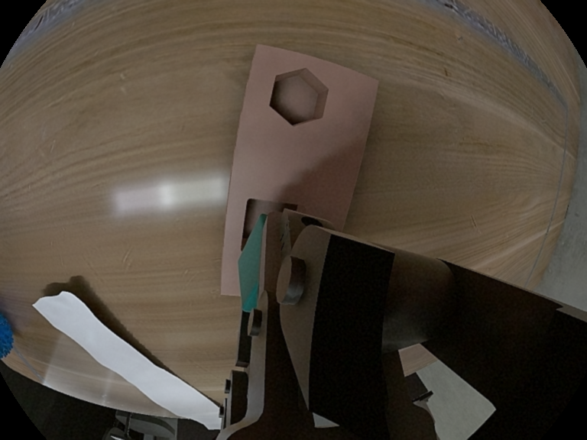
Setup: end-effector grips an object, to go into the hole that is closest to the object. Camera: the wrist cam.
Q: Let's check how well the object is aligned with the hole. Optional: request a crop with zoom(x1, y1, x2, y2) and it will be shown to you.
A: zoom(220, 170, 350, 300)
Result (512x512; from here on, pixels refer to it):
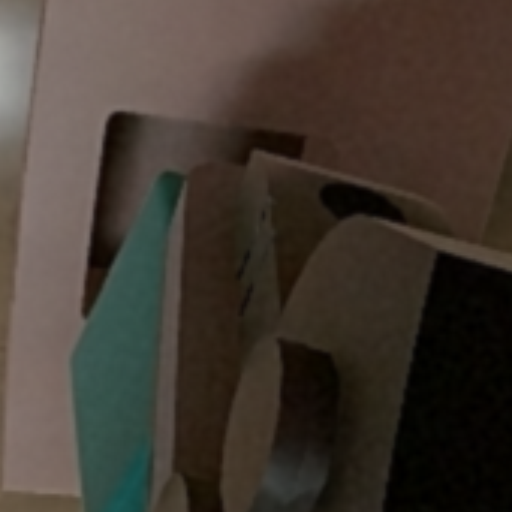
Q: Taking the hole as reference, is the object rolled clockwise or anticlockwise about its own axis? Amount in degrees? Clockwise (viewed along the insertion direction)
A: clockwise, 13°
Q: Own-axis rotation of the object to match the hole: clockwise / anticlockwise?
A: anticlockwise
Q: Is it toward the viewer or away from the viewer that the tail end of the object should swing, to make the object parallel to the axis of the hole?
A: toward
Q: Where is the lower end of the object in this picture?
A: (227, 298)
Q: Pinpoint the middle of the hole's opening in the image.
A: (208, 233)
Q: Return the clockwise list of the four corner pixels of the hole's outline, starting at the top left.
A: (107, 109), (343, 140), (296, 339), (79, 321)
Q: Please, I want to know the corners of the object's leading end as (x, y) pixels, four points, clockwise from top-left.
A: (159, 159), (395, 233), (281, 404), (64, 359)
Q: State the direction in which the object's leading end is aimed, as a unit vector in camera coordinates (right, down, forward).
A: [-0.24, -0.55, 0.80]
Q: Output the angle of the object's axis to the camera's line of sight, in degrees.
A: 42°
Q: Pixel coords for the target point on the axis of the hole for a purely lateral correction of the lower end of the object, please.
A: (227, 296)
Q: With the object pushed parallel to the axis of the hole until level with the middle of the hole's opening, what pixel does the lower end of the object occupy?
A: (208, 234)
